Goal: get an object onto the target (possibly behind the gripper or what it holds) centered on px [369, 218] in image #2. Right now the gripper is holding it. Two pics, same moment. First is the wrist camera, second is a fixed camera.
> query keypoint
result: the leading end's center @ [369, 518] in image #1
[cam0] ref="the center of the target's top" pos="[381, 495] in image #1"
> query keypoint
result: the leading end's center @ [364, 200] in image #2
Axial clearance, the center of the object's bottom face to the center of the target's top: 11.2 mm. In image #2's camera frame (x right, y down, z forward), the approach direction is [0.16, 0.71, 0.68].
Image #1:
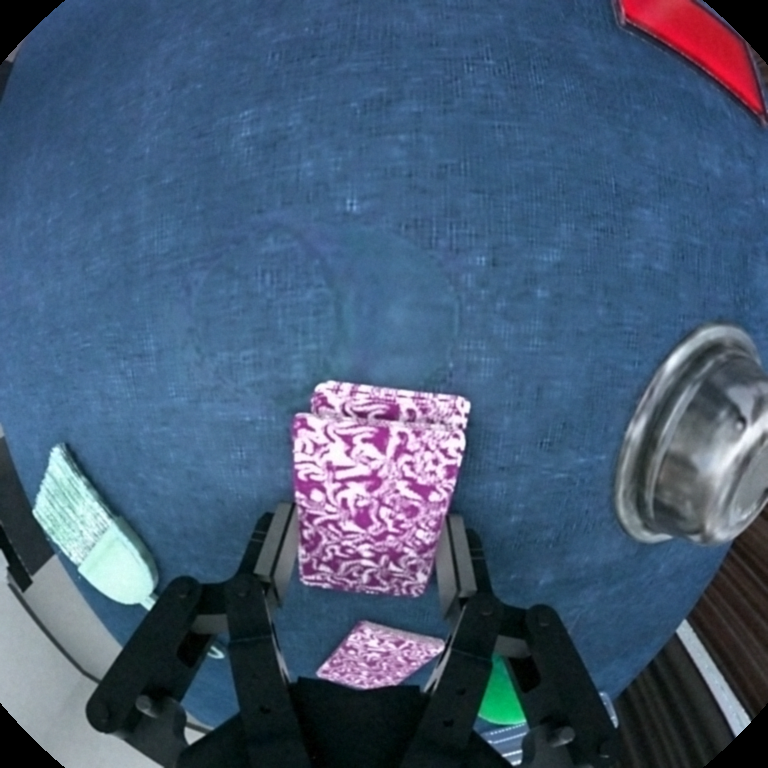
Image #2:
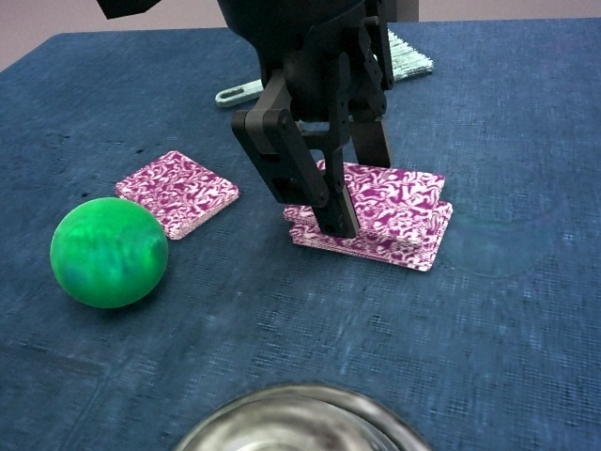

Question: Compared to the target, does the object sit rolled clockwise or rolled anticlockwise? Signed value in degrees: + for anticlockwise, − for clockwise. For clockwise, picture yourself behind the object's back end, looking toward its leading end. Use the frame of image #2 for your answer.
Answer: 1

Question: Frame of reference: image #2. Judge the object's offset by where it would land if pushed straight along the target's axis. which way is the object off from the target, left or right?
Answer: left

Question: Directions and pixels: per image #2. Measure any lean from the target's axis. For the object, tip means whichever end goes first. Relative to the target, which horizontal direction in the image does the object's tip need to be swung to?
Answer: Left

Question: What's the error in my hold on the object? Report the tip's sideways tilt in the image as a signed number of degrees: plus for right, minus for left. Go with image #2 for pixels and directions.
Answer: 2°

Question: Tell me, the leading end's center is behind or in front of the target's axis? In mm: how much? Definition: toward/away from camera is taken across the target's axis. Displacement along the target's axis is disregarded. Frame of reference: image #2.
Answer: Behind, 5.5 mm

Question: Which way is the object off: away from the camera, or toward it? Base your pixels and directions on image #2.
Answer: away
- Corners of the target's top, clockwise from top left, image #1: [316, 386], [467, 401], [431, 571], [316, 560]
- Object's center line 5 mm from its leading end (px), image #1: [368, 526]
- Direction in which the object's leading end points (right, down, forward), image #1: [0.03, -0.31, 0.95]
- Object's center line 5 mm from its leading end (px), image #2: [363, 194]
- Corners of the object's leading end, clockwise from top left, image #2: [318, 164], [445, 180], [421, 245], [283, 220]
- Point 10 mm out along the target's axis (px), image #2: [368, 207]
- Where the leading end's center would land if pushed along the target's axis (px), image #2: [365, 213]
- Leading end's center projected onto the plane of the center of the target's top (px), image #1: [371, 502]

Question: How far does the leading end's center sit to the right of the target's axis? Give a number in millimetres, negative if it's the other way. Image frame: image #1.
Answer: -4.2

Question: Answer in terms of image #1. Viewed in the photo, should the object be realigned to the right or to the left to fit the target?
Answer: Right
